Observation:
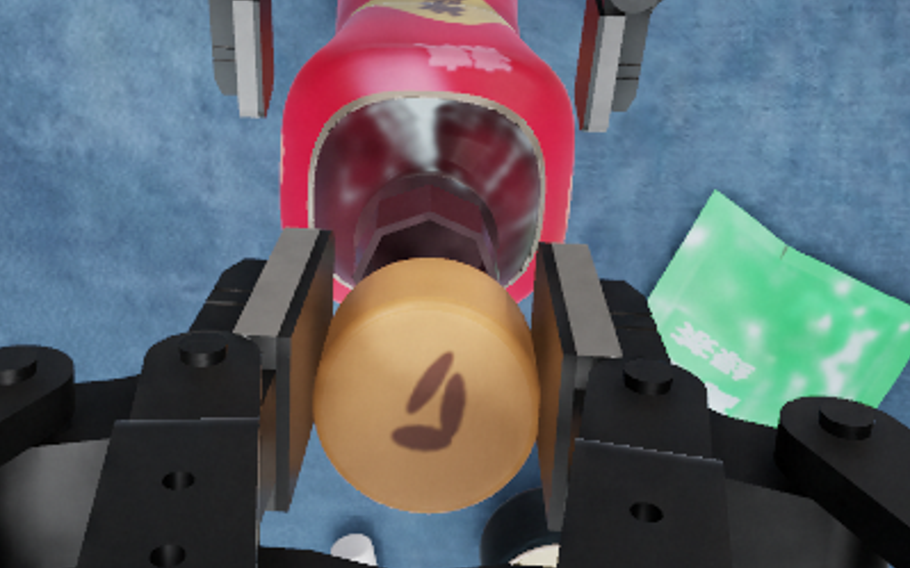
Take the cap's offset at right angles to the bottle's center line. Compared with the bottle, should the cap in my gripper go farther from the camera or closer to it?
It should go farther from the camera.
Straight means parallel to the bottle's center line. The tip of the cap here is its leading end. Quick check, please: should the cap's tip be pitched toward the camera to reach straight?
Yes
